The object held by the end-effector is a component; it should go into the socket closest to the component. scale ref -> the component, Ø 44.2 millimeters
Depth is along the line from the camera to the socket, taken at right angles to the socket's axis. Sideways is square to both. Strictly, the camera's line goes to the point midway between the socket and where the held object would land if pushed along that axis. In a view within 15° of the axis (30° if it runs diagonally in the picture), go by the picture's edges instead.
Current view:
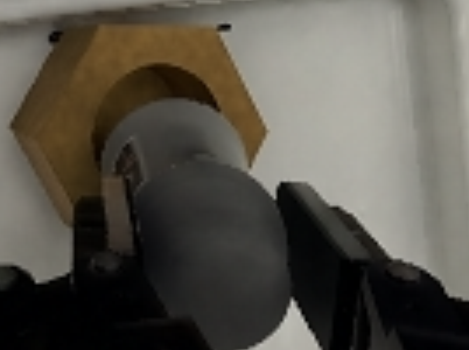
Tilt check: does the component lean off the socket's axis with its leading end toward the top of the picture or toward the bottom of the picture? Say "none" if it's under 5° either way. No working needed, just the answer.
up
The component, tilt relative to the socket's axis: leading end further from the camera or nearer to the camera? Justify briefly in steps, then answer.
Leading end at (172, 167)
50 mm back along its center line: (205, 248)
If it were straight, that would be at (274, 206)
The difference has a component of 44.0 px nearer to the camera
At about 3.69 px/mm, that's 44.0 / 3.69 = 11.9 mm
Its back end leans asin(11.9 / 50) = 14° that way, so its leading end points further from the camera
Answer: further
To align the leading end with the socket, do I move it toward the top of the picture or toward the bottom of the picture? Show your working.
Leading end at (172, 167), socket at (159, 136)
Gap along the axis ≈ 9.6 mm
Pushed straight in, it lands at (158, 161)
Its miss has a component of 24.6 px toward the bottom of the picture
Scale that way ≈ 3.14 px/mm
Offset = 24.6 / 3.14 = 7.8 mm
Answer: up
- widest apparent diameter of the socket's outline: 146 px
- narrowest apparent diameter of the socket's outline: 130 px
